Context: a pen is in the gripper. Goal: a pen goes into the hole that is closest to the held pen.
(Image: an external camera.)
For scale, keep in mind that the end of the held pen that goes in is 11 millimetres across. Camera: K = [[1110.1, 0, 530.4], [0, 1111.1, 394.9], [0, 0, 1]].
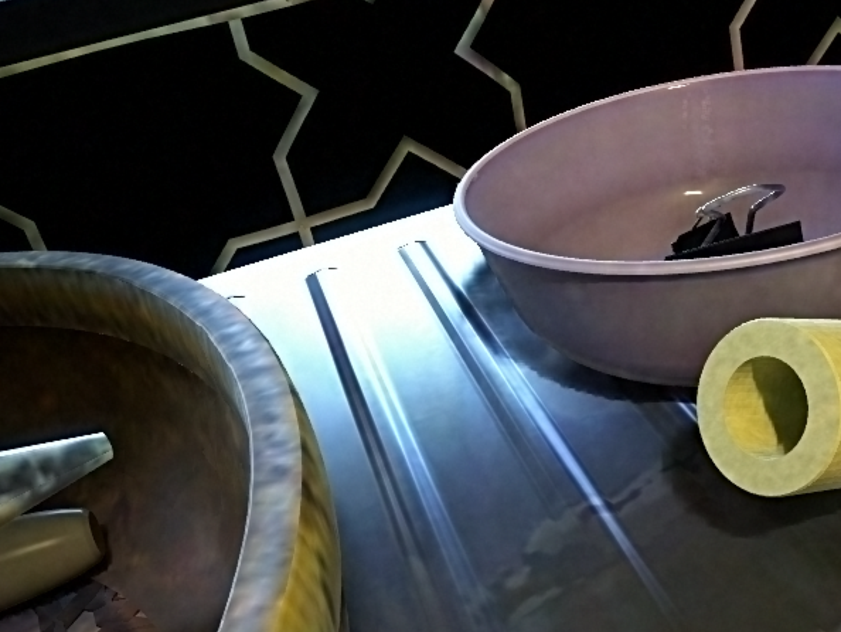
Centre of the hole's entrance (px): (764,407)
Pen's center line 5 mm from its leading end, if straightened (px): (50,449)
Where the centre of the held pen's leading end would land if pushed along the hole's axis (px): (765,405)

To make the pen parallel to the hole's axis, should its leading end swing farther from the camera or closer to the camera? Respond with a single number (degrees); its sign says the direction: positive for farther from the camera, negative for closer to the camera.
0.1

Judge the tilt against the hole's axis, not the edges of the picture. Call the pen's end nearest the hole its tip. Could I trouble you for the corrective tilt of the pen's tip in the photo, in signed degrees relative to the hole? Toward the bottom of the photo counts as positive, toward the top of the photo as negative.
+17.8°
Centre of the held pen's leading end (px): (106,445)
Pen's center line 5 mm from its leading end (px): (54,465)
